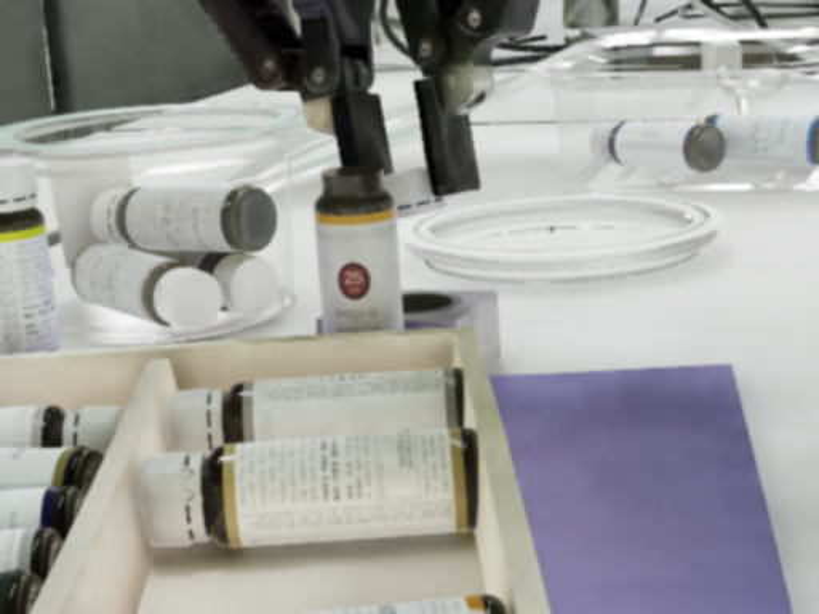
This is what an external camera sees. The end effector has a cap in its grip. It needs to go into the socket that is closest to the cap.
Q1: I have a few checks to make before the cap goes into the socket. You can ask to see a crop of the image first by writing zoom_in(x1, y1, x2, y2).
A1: zoom_in(330, 130, 520, 320)
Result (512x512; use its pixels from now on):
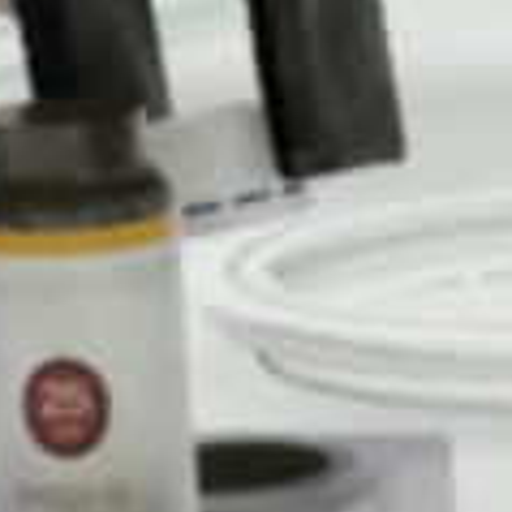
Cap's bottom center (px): [230, 226]
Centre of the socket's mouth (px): [226, 466]
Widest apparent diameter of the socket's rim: 211 px
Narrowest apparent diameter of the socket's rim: 49 px
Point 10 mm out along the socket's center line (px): [220, 384]
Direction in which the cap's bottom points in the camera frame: [0.21, 0.97, 0.11]
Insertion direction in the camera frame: [0.06, 0.97, 0.23]
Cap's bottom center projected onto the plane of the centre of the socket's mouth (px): [244, 463]
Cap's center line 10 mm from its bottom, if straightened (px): [224, 142]
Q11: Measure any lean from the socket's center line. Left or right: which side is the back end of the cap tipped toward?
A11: Left
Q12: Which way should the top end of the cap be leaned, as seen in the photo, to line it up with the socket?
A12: Right
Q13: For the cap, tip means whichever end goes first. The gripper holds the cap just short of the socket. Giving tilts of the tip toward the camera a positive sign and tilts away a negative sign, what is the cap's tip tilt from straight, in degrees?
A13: +7°
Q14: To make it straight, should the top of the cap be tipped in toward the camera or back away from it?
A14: It should be tipped 7 degrees in toward the camera.
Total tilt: 11°
